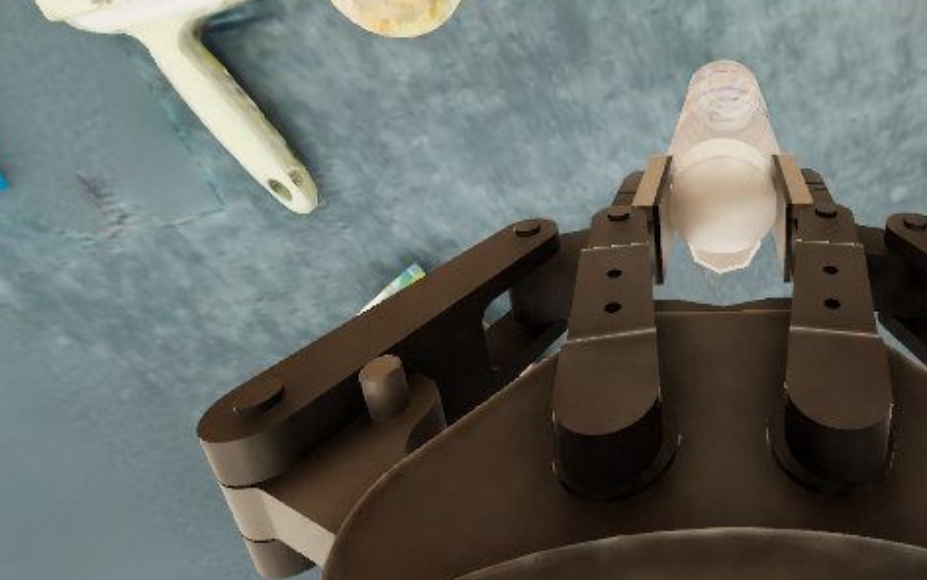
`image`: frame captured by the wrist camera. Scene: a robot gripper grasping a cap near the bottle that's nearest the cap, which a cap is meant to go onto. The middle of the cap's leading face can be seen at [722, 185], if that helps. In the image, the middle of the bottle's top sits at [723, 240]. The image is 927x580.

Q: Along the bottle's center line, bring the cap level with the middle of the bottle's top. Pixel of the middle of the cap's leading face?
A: [723, 173]
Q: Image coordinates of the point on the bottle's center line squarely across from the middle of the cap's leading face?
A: [723, 256]
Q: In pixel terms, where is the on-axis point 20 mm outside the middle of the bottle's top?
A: [723, 272]
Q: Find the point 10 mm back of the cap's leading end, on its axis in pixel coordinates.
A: [722, 201]
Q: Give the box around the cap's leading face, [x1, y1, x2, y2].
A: [672, 138, 773, 230]
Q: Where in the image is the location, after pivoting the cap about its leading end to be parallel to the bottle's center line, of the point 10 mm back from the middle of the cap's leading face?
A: [722, 199]
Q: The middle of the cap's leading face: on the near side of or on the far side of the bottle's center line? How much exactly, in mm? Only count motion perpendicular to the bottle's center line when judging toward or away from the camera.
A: 23.9 mm to the near side
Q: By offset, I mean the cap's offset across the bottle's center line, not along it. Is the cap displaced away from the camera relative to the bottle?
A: No
